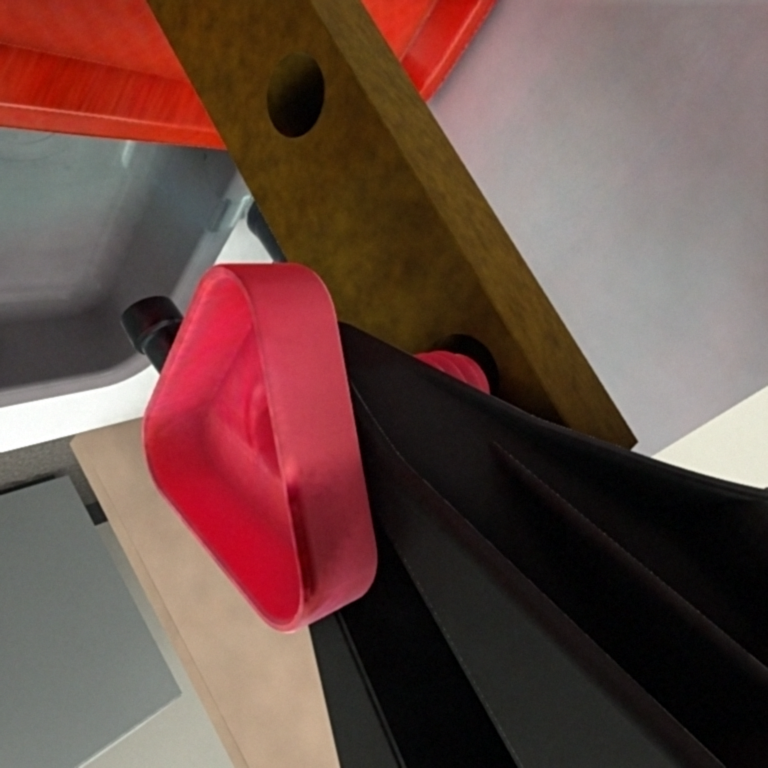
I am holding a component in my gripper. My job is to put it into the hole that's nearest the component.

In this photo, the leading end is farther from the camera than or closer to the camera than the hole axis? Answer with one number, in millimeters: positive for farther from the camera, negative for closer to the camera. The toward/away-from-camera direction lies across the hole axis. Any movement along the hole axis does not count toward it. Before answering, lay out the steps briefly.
Leading end at (462, 390), hole at (458, 377)
Gap along the axis ≈ 3.3 mm
Pushed straight in, it lands at (469, 388)
Its miss has a component of 7.0 px closer to the camera
Scale that way ≈ 4.16 px/mm
Offset = 7.0 / 4.16 = 1.7 mm
Answer: -1.7
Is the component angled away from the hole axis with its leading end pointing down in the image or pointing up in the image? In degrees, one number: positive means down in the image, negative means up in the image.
4
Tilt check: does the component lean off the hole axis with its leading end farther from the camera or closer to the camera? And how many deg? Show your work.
Leading end at (462, 390)
50 mm back along its center line: (249, 442)
If it were straight, that would be at (290, 454)
The difference has a component of 39.9 px farther from the camera
At about 4.68 px/mm, that's 39.9 / 4.68 = 8.5 mm
Its back end leans asin(8.5 / 50) = 10° that way, so its leading end points closer to the camera
Answer: Closer, 10°
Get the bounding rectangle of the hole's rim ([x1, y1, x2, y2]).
[421, 333, 498, 419]
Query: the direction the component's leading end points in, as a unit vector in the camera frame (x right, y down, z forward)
[0.72, -0.15, 0.68]
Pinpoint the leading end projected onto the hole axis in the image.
(450, 379)
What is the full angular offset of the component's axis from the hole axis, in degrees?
11°
